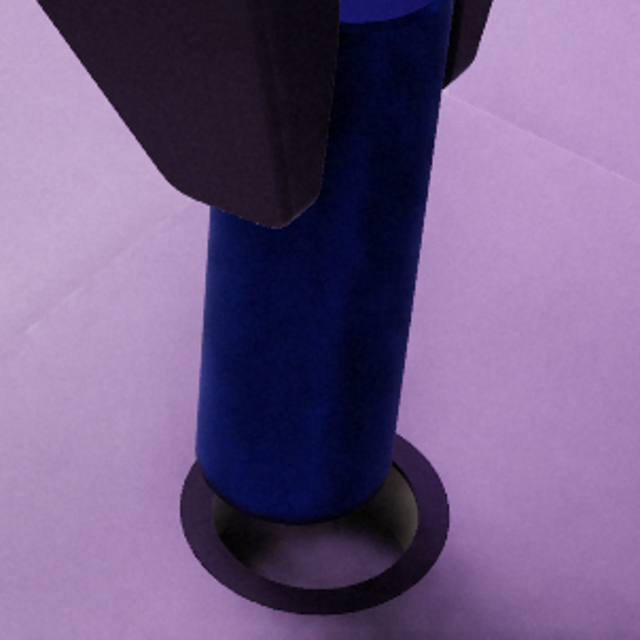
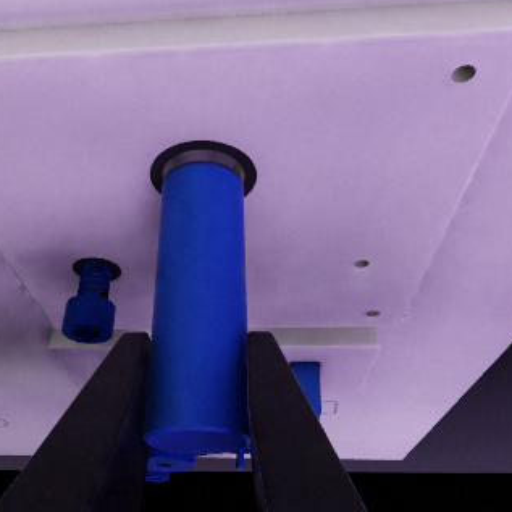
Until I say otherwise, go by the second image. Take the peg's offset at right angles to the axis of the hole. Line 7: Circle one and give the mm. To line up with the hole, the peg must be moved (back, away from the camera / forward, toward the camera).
Back, away from the camera, 3 mm
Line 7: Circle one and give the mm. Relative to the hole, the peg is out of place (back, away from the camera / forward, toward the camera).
Forward, toward the camera, 3 mm
